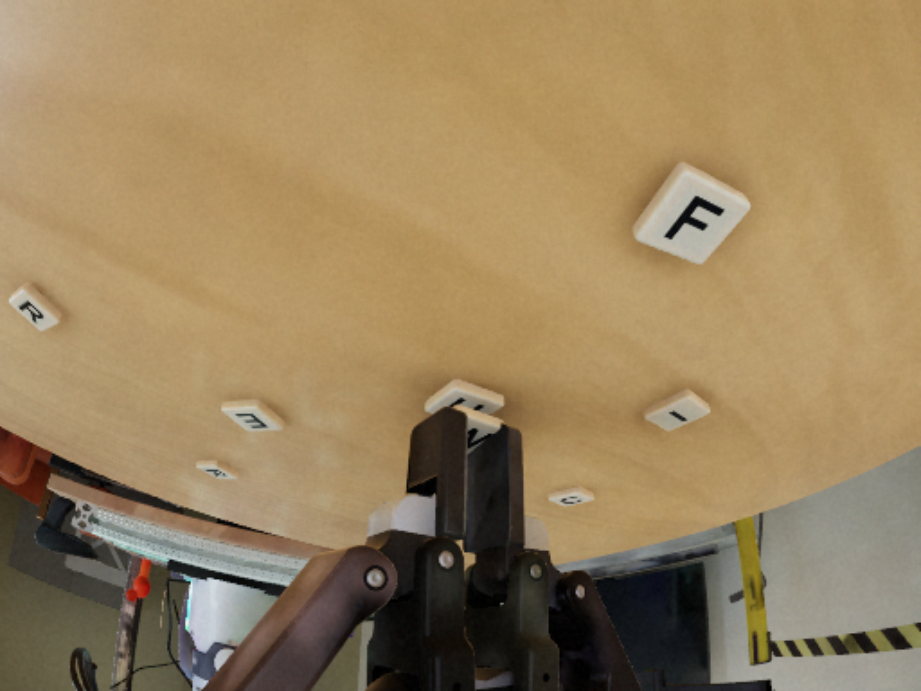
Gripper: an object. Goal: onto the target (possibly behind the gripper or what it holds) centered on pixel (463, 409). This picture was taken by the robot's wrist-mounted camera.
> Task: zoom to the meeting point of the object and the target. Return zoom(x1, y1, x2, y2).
zoom(370, 330, 550, 510)
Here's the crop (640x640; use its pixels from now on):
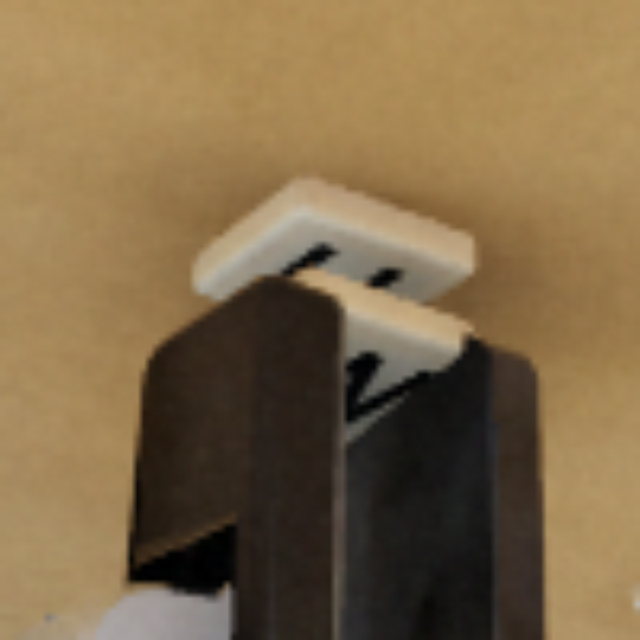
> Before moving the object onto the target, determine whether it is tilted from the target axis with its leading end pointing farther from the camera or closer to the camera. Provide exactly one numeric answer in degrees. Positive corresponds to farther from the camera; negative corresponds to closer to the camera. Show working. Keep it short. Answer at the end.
If it were straight, the object would be seen about 64° from end-on
It's seen about 56° from end-on
Its rear end leans 64 - 56 = 8° closer to the camera, so its leading end points farther from the camera
Final answer: 8
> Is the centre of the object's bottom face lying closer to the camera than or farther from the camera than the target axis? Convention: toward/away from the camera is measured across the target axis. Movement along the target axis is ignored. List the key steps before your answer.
Leading end at (330, 345), target at (332, 285)
Gap along the axis ≈ 4.2 mm
Pushed straight on, it lands at (332, 304)
Its miss has a component of 18.5 px farther from the camera
Scale that way ≈ 5.16 px/mm
Offset = 18.5 / 5.16 = 3.6 mm
Final answer: farther
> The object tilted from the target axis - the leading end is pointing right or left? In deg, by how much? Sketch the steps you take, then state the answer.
Leading end at (330, 345)
10 mm back along its center line: (342, 441)
If it were straight, that would be at (327, 450)
The difference has a component of 14.4 px right
At about 11.71 px/mm, that's 14.4 / 11.71 = 1.2 mm
Its rear end leans asin(1.2 / 10) = 7° that way, so its leading end points left
Final answer: 7° left
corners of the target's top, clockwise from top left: (185, 294), (301, 209), (483, 275), (358, 350)
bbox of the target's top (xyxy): [185, 209, 483, 350]
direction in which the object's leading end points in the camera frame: [-0.09, -0.71, 0.70]
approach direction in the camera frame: [0.03, -0.81, 0.59]
